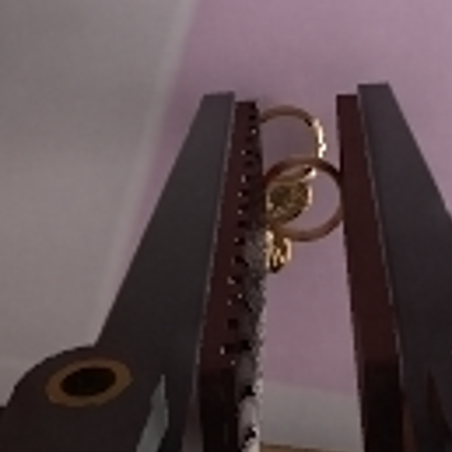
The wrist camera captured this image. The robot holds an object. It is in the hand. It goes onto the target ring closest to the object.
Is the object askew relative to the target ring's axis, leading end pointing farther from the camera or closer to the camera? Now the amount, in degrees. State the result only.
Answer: 0°
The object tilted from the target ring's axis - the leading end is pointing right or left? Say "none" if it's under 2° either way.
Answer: right
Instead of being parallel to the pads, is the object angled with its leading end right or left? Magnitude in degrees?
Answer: Unclear from this view: probably between 37° left and 10° right. I'd look again from closer, or from another side.
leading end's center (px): (300, 195)
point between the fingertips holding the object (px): (301, 174)
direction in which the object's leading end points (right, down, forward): [-0.03, -0.28, 0.96]
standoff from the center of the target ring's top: 15.9 mm
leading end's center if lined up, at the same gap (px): (302, 194)
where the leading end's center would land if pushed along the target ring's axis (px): (284, 151)
